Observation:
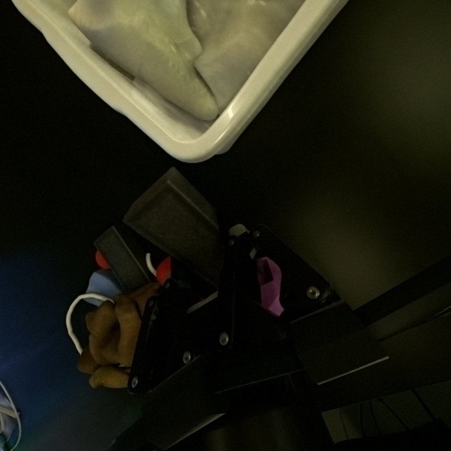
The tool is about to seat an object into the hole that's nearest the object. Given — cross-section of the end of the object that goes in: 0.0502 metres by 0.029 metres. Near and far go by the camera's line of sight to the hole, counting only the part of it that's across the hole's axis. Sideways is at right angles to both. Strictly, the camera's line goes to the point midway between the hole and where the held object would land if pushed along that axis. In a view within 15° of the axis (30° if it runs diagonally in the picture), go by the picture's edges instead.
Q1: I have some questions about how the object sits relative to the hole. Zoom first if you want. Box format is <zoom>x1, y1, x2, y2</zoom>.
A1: <zoom>110, 150, 290, 330</zoom>
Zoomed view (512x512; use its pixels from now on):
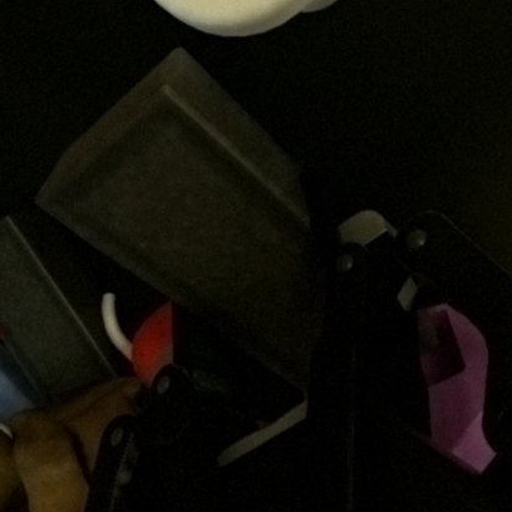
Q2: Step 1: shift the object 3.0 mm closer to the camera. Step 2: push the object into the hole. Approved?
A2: Not yet. Tilt the object's back end 5° right and 2° farther from the camera, pivoting on its leading end. Then make that move, and guide it straight in.
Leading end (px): (377, 349)
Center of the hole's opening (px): (394, 366)
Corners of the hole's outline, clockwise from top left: (334, 364), (445, 307), (466, 370), (339, 429)
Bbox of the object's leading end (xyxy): [322, 290, 442, 412]
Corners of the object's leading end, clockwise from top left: (322, 352), (421, 290), (442, 346), (330, 412)
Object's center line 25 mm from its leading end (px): (336, 315)
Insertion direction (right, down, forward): [0.57, 0.69, 0.45]
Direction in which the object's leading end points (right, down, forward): [0.62, 0.61, 0.49]
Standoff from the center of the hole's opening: 9.4 mm
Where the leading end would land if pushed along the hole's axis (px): (389, 363)
